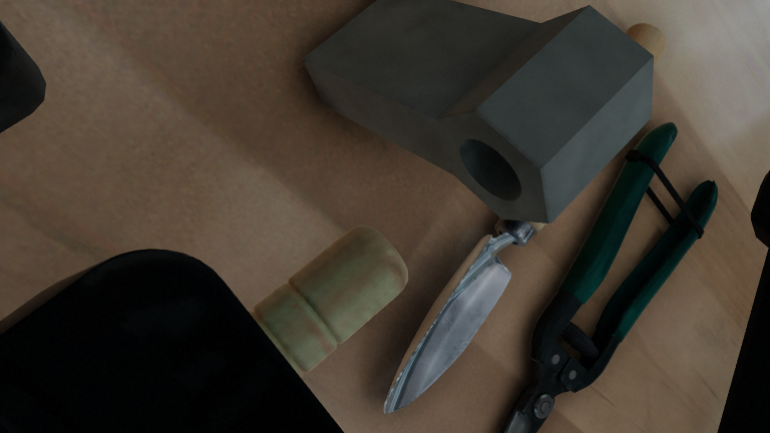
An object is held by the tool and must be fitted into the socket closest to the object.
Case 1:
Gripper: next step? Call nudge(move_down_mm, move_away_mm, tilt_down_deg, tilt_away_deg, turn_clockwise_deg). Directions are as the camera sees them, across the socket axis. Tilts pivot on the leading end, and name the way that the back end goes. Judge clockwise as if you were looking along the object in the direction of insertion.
nudge(2.8, 3.3, 4, 0, 0)
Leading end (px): [389, 249]
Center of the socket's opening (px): [489, 170]
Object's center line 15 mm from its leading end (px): [334, 294]
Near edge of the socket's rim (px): [503, 157]
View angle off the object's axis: 75.8°
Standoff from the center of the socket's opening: 31.0 mm
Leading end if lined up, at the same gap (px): [395, 261]
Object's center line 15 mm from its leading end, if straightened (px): [337, 298]
